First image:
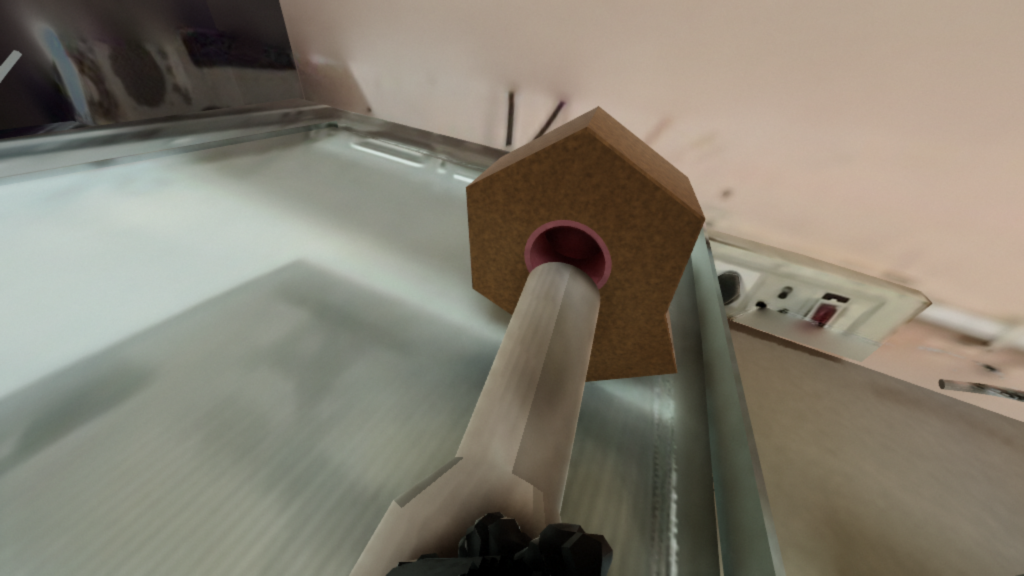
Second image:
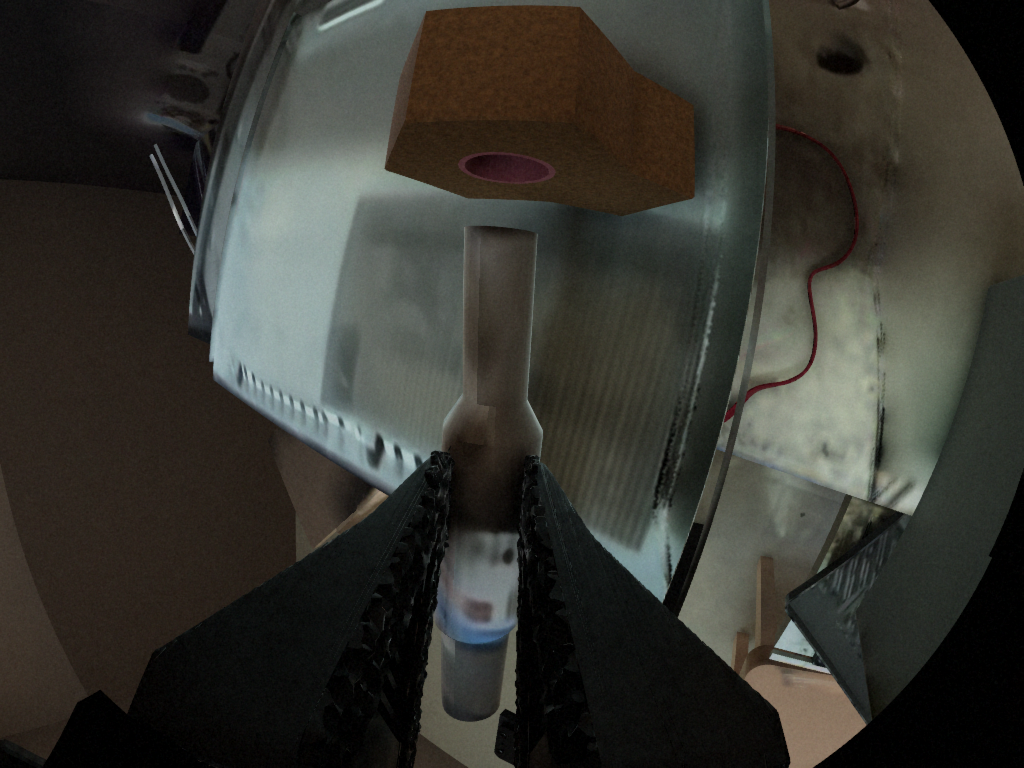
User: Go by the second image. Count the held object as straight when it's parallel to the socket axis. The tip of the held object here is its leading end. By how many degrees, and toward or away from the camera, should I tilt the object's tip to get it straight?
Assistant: 5 degrees, away from the camera.

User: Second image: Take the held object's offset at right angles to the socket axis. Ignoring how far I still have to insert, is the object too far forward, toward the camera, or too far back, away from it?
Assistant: It's too far forward.

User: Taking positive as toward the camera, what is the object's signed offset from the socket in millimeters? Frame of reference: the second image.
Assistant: +2 mm
